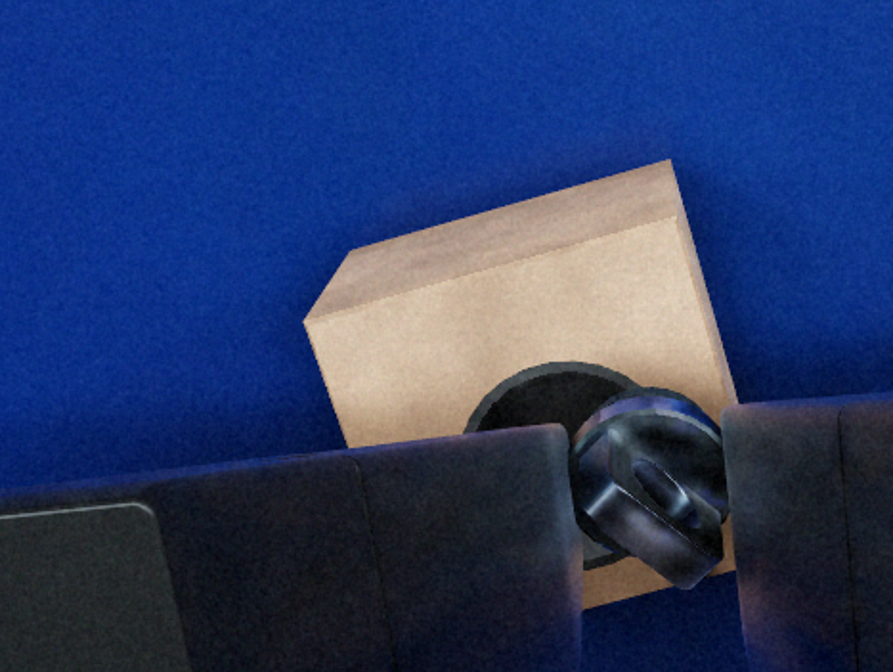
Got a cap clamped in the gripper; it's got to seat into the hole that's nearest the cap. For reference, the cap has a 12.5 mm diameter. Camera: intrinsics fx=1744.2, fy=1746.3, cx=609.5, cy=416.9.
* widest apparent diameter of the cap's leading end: 135 px
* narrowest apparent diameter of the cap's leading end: 117 px
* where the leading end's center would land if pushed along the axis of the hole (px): [647, 393]
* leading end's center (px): [648, 445]
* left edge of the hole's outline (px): [468, 464]
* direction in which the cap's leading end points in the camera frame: [0.00, -0.47, 0.88]
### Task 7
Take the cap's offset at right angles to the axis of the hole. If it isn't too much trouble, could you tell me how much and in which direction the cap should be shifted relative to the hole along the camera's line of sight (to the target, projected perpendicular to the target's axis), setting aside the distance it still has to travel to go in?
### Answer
6.8 mm away from the camera
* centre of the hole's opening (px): [569, 468]
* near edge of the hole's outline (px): [572, 371]
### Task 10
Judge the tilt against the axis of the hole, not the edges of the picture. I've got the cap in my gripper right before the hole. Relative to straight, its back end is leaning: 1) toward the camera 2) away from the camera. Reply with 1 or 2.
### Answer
2
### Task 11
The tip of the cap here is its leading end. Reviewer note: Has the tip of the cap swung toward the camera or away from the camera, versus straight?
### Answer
The tip has swung 9.7° toward the camera.
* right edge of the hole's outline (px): [670, 471]
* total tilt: 9.7°
